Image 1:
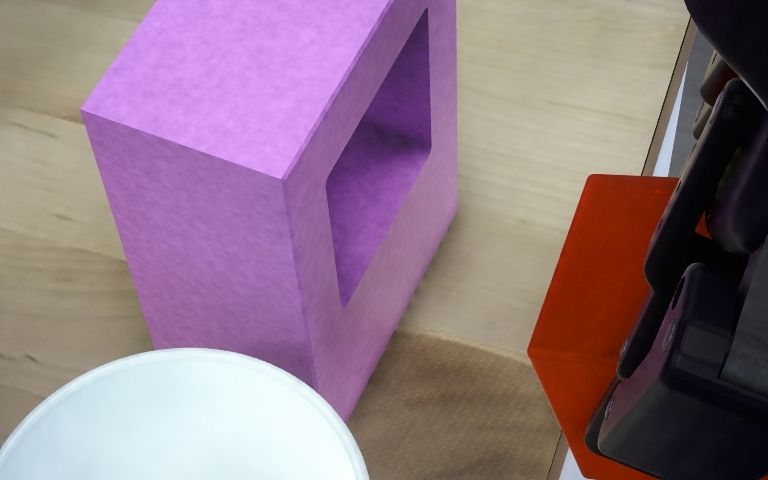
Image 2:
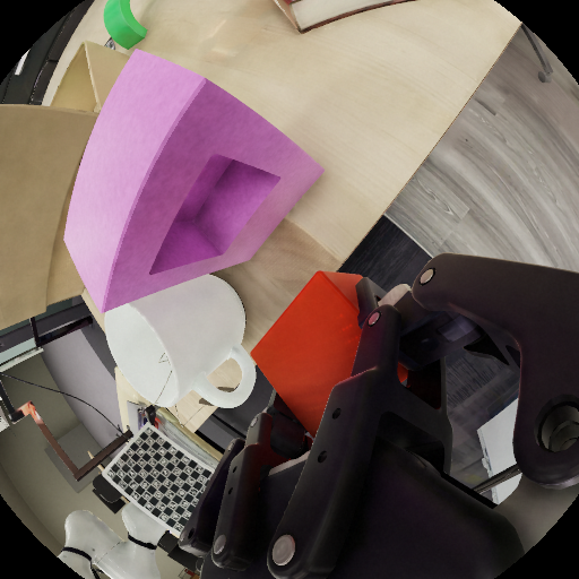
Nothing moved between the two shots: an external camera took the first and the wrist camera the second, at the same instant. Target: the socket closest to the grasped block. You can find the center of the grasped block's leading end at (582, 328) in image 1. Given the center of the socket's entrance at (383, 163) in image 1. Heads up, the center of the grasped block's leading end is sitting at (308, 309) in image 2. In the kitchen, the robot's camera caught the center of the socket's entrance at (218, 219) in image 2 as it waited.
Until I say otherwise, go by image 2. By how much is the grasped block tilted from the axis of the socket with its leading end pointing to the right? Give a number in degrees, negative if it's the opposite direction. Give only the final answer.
+3
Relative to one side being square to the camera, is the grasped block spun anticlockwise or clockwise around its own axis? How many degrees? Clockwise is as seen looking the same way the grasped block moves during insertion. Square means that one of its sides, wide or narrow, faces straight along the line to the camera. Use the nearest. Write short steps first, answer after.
Across its leading end, its midline runs from (279, 342) to (342, 270)
Square to the camera, that would run from (269, 343) to (347, 275)
So it's rolled about 25° anticlockwise
So: Anticlockwise, 25°
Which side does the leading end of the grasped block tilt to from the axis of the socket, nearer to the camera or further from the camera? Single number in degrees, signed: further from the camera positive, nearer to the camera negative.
+20
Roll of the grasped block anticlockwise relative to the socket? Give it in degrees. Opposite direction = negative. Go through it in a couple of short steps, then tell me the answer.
Across its leading end, its midline runs from (279, 342) to (342, 270)
Matched to the socket, that would run from (280, 342) to (342, 270)
So it's rolled about 1° clockwise
So: -1
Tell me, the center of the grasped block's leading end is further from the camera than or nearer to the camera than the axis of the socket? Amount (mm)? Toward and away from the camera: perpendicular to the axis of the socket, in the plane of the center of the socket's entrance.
Further, 25.1 mm
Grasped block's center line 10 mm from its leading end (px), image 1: (623, 331)
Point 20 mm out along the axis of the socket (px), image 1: (461, 190)
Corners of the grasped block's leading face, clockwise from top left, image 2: (316, 267), (359, 273), (304, 334), (246, 352)
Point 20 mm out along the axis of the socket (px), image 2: (249, 250)
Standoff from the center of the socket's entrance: 55.1 mm
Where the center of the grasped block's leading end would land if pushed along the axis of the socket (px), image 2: (234, 233)
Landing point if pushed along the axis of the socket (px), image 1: (369, 252)
